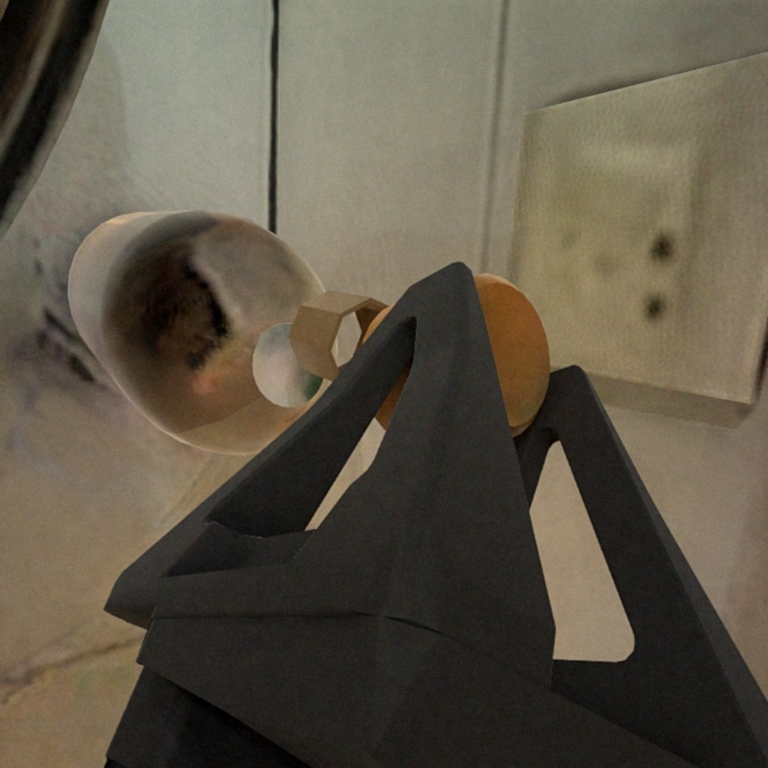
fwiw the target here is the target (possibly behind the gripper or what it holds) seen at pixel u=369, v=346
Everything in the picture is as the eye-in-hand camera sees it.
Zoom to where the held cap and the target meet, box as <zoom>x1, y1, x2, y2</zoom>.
<zoom>170, 90, 580, 500</zoom>
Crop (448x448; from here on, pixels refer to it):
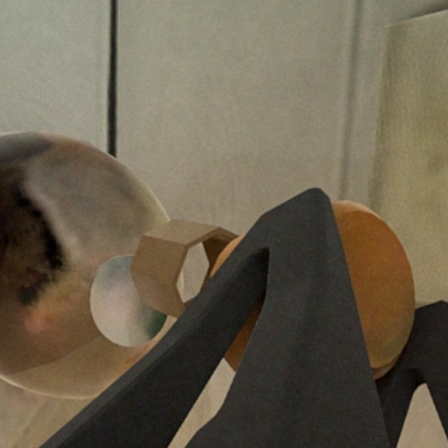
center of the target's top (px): (218, 280)
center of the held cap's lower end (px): (268, 308)
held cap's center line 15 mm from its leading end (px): (319, 301)
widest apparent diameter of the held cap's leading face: 157 px
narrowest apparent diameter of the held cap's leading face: 114 px
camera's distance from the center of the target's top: 17.4 cm
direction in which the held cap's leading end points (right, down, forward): [-0.63, 0.08, 0.78]
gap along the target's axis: 3.44 cm
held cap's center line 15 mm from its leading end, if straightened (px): (313, 323)
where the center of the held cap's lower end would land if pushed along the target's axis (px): (190, 283)
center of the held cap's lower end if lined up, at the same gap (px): (300, 304)
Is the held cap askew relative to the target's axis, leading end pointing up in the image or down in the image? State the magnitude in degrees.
17 degrees down
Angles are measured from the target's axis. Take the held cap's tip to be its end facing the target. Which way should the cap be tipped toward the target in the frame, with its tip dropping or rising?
rising
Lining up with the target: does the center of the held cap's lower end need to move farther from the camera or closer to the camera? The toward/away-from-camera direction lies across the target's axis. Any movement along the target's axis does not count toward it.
farther
